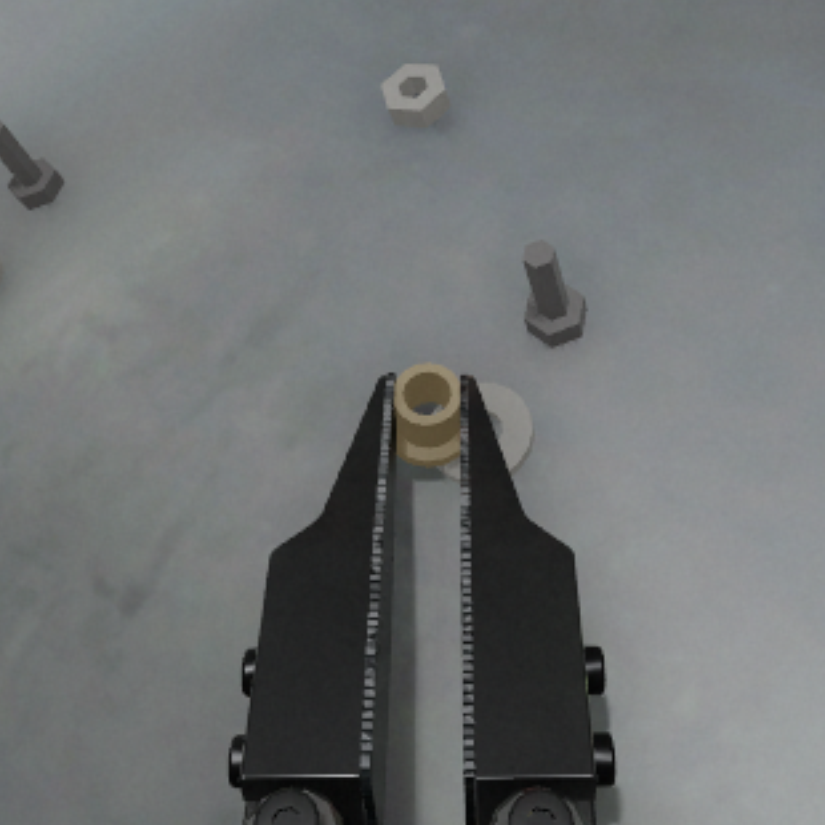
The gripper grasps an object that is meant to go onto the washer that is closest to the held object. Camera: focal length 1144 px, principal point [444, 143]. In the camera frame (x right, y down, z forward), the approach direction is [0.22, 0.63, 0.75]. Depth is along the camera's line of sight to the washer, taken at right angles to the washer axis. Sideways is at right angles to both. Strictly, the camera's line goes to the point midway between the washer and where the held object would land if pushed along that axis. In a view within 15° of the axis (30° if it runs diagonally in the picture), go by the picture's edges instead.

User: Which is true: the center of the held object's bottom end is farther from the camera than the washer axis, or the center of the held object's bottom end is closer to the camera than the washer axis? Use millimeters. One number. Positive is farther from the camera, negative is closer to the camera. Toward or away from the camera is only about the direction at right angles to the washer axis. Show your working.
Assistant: Lower end at [429, 423], washer at [479, 430]
Gap along the axis ≈ 2.0 mm
Pushed straight on, it lands at [432, 429]
Its miss has a component of 22.7 px farther from the camera
Scale that way ≈ 6.04 px/mm
Offset = 22.7 / 6.04 = 3.8 mm
Answer: 3.8
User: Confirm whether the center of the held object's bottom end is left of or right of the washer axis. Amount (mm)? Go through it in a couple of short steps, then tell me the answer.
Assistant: Lower end at [429, 423], washer at [479, 430]
Gap along the axis ≈ 2.0 mm
Pushed straight on, it lands at [432, 429]
Its miss has a component of 41.1 px left
Scale that way ≈ 6.74 px/mm
Offset = 41.1 / 6.74 = 6.1 mm
Answer: 6.1 mm left
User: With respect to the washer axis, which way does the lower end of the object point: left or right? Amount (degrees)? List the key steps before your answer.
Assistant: Lower end at [429, 423]
10 mm back along its center line: [426, 389]
If it were straight, that would be at [413, 392]
The difference has a component of 13.1 px right
At about 7.08 px/mm, that's 13.1 / 7.08 = 1.9 mm
Its tail end leans asin(1.9 / 10) = 11° that way, so its lower end points left
Answer: 11° left
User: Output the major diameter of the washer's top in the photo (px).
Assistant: 108
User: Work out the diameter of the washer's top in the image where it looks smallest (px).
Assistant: 96
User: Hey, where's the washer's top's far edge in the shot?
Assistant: [457, 388]
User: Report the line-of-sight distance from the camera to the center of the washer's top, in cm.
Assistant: 17.5 cm
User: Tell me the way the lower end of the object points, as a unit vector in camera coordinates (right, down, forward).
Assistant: [0.03, 0.66, 0.75]
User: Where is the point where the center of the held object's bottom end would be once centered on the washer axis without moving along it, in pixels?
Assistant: [476, 424]
